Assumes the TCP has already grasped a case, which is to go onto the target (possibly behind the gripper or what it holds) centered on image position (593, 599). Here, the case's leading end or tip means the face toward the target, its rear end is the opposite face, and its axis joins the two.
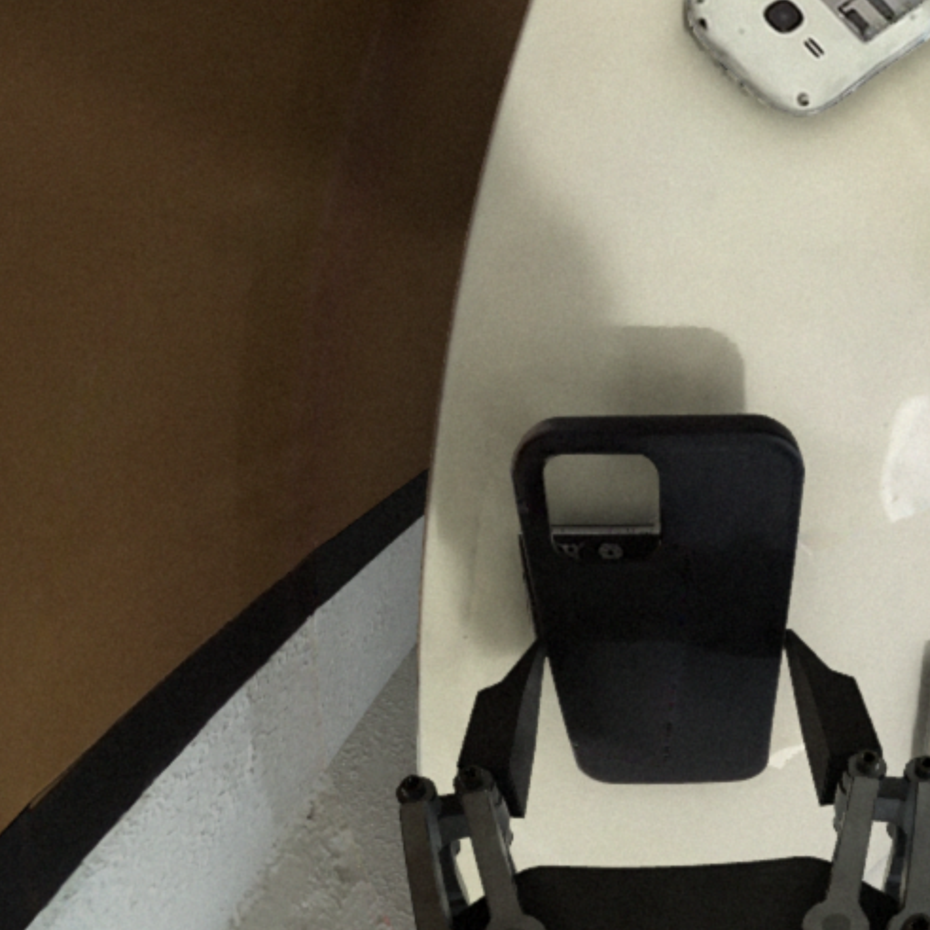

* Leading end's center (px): [665, 633]

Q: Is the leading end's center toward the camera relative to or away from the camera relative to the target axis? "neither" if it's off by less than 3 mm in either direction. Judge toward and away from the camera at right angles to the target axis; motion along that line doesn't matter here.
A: Toward

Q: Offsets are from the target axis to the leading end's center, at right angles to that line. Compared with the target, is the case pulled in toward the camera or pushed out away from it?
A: Pulled in

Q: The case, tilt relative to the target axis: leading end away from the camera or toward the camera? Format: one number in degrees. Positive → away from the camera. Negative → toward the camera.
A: -13.7

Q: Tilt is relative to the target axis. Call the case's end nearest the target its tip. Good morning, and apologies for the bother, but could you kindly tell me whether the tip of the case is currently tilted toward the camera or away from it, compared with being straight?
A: Toward

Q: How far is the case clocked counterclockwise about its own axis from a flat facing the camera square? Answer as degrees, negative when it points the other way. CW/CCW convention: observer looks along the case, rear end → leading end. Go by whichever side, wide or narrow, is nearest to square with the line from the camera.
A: 1.5
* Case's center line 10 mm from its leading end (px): [665, 657]

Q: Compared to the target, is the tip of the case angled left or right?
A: Left.

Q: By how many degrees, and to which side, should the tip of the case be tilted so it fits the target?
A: 6.5° to the right
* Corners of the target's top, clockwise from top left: [514, 530], [663, 530], [669, 661], [533, 658]
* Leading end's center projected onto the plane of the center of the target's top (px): [668, 599]
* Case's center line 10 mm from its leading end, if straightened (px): [663, 650]
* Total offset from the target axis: 26.9 mm
